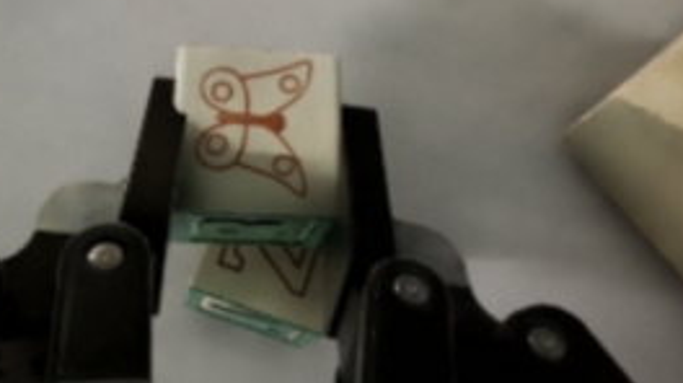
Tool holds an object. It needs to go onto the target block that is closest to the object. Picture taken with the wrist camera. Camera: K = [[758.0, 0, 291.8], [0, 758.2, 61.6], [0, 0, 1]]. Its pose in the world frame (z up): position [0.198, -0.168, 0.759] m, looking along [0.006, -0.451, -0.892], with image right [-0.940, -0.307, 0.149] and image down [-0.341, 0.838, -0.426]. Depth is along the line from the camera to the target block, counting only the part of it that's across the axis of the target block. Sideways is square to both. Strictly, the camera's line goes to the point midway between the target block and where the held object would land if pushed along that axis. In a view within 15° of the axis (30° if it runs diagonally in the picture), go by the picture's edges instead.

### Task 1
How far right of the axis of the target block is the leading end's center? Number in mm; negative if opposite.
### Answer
-12.4

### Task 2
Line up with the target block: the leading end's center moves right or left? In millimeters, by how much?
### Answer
right, 12.4 mm

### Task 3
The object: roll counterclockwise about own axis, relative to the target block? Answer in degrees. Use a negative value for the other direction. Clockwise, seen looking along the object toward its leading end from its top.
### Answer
+18.2

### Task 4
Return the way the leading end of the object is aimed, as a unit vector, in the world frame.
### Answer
[0.01, -0.03, -1.00]

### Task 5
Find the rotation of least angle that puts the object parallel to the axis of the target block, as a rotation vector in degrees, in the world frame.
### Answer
[2, 1, 0]

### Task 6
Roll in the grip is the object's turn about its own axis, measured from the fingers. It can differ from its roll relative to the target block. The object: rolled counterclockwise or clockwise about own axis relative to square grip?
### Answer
counterclockwise

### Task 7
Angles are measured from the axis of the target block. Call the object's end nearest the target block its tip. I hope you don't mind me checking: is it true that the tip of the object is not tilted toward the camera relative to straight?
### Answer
Yes

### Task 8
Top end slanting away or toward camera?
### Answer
toward

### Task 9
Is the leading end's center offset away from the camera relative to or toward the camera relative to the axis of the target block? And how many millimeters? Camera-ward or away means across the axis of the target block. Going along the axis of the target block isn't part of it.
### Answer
away, 8.5 mm

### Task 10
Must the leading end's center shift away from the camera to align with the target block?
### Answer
no

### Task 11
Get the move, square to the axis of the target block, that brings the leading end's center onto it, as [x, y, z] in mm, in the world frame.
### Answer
[-11.7, 9.4, 0.0]

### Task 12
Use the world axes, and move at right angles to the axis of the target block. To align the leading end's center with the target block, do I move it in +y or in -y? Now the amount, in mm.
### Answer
+y, 9.4 mm

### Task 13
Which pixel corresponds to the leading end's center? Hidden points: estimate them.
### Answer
(245,172)

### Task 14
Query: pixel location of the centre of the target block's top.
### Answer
(279,239)

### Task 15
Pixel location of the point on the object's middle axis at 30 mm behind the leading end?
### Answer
(260,127)

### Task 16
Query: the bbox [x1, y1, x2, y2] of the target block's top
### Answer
[185, 150, 365, 337]

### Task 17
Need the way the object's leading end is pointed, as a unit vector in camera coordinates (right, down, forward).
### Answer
[-0.15, 0.39, 0.91]

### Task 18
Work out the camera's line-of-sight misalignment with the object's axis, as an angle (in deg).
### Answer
15.9°

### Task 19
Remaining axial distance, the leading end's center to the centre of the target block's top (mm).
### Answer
Can't tell exactly when looking along the axis: about 0 to 10 mm. A look from the side would settle it.

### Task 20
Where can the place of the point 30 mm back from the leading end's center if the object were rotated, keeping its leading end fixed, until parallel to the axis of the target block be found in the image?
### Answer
(261,121)
